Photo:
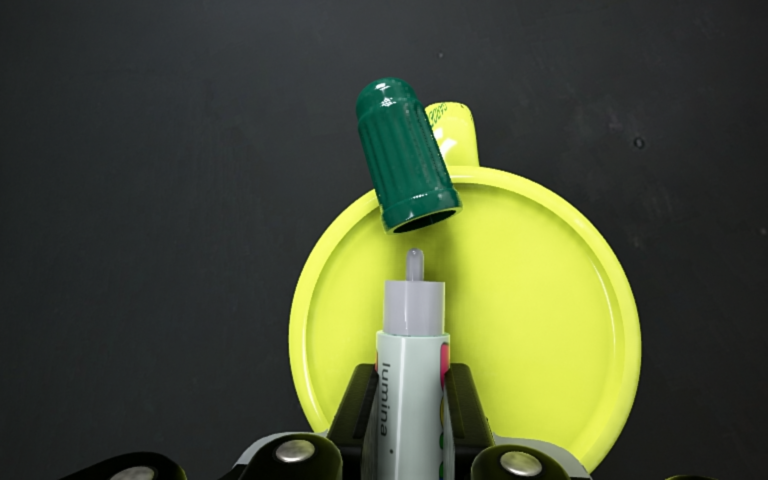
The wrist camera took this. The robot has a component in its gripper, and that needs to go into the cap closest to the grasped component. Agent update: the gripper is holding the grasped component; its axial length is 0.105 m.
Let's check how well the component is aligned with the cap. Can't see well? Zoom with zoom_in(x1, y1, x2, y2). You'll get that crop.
zoom_in(310, 100, 670, 460)
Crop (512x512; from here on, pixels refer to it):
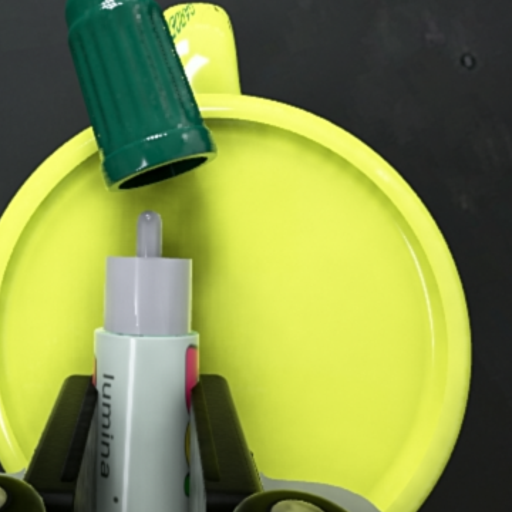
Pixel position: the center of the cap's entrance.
(162, 173)
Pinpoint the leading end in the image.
(149, 210)
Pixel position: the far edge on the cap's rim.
(164, 180)
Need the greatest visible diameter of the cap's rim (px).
94
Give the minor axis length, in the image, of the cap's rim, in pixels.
15
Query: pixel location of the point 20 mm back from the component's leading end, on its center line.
(147, 339)
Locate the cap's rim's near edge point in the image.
(161, 165)
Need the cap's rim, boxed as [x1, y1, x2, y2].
[118, 156, 208, 189]
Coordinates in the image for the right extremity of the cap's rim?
(208, 158)
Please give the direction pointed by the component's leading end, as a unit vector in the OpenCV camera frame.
[0.02, -0.99, 0.11]
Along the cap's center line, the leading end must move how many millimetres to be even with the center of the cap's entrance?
4.9 mm
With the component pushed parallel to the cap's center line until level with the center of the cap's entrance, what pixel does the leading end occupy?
(140, 181)
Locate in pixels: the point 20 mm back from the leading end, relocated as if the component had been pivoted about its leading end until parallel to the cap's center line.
(189, 333)
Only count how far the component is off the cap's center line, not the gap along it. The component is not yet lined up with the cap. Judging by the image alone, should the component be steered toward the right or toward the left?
Toward the right
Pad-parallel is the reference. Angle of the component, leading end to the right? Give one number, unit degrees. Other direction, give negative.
0
